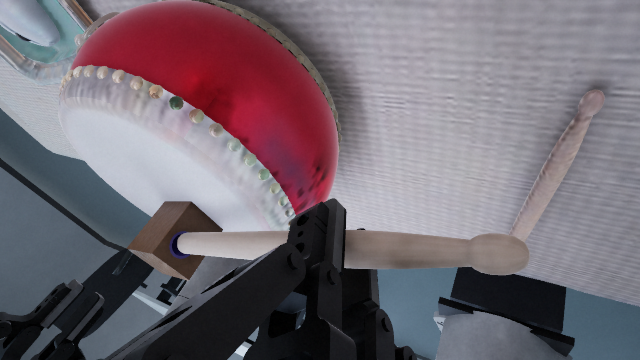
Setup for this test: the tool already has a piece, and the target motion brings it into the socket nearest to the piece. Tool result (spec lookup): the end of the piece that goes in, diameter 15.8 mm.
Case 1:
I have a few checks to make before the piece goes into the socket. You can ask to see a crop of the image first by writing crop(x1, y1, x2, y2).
crop(150, 200, 250, 300)
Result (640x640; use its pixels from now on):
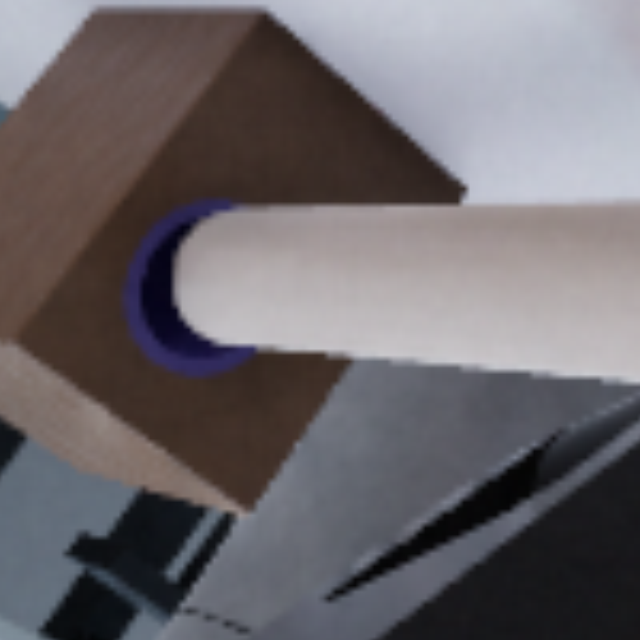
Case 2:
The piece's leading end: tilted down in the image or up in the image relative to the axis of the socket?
Down
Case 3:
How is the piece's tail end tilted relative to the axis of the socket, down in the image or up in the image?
Up
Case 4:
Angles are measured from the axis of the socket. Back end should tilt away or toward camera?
away
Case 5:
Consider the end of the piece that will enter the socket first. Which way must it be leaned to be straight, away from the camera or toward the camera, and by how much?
Toward the camera, 8°
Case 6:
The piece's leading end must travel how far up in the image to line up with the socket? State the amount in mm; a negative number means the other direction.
-2
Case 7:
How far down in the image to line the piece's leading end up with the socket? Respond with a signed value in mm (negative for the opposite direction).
2
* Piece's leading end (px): (233,275)
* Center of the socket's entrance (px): (208,287)
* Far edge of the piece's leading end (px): (294,284)
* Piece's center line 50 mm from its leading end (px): (416,282)
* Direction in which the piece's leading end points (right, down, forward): [-0.65, 0.11, 0.75]
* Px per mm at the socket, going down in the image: 8.5
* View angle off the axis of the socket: 28°
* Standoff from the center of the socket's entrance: 7 mm
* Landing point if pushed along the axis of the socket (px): (203,271)
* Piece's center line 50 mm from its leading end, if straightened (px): (473,310)
